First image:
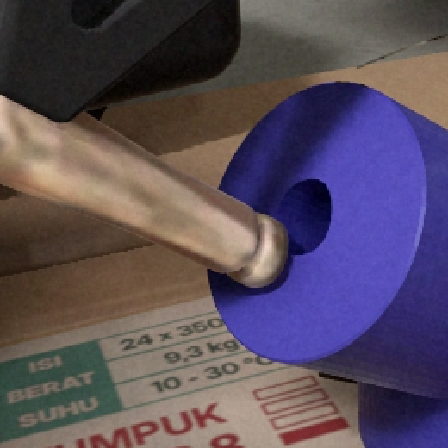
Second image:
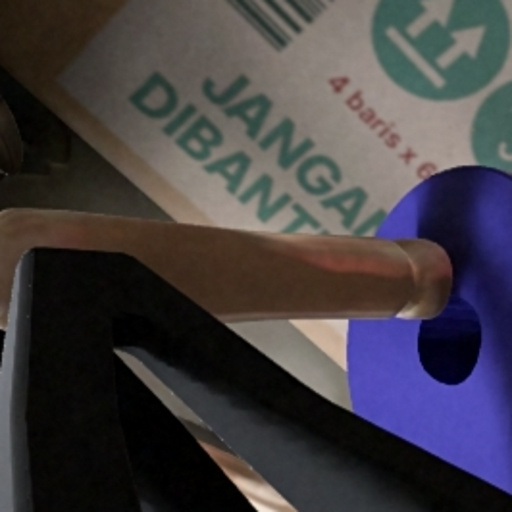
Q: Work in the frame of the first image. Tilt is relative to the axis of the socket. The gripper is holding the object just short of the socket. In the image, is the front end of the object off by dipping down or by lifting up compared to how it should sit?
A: down
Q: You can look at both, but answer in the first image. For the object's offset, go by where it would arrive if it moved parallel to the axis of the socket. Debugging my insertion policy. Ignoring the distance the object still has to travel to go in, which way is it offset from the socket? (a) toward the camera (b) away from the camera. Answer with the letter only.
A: b
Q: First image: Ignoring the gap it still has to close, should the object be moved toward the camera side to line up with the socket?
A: Yes
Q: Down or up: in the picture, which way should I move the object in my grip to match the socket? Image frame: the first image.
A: up
